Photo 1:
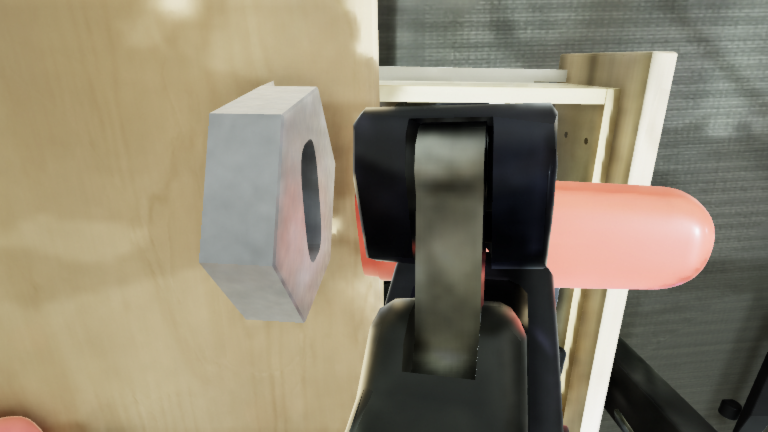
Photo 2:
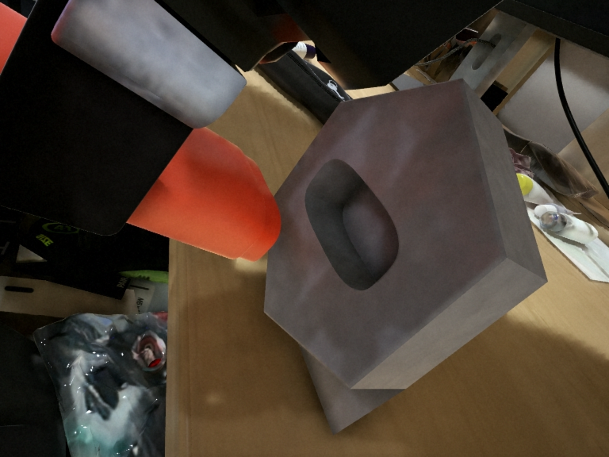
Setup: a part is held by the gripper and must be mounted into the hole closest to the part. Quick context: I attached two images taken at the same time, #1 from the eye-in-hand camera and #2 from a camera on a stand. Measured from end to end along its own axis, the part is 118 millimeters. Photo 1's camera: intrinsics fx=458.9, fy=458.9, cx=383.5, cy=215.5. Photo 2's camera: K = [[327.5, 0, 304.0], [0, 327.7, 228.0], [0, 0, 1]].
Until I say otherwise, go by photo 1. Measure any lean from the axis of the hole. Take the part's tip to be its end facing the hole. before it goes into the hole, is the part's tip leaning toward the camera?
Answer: no

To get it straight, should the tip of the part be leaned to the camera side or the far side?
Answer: Lean it 8.6° to the camera side.

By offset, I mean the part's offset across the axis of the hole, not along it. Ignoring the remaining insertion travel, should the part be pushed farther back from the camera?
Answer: No.

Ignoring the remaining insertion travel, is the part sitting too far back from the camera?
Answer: Yes.

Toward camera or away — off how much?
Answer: 23.0 mm away from the camera.

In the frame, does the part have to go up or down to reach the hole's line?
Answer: It has to go up in the frame.
